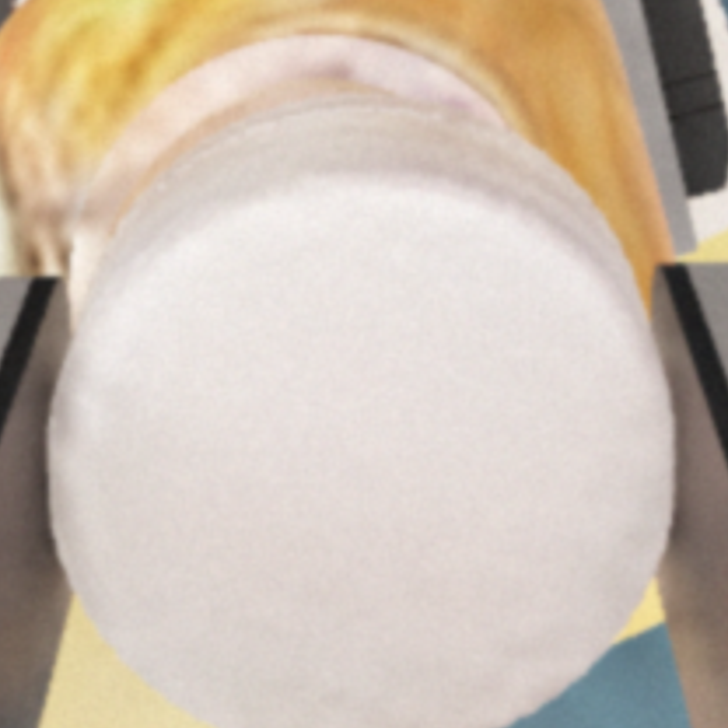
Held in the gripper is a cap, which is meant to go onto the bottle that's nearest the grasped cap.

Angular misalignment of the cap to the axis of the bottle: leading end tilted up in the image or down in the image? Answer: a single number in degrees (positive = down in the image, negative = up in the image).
-12.8
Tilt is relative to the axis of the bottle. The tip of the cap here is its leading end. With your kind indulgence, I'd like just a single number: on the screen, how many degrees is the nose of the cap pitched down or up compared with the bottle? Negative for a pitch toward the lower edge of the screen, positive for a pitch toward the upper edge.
+12.8°
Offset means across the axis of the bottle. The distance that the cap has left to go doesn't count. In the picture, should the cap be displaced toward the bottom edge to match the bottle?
No
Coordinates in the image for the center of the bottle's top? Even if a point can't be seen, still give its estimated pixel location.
[314, 311]
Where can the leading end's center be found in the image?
[363, 363]
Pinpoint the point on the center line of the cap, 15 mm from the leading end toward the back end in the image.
[362, 469]
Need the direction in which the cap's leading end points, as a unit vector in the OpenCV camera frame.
[-0.03, -0.20, 0.98]
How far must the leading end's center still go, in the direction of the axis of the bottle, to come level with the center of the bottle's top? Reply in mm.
Unclear when looking along the axis: probably 4 to 21 mm. A look from the side would help.
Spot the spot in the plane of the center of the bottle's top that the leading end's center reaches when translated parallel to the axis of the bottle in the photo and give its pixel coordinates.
[366, 334]
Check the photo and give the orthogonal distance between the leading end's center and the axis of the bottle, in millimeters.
4.1 mm
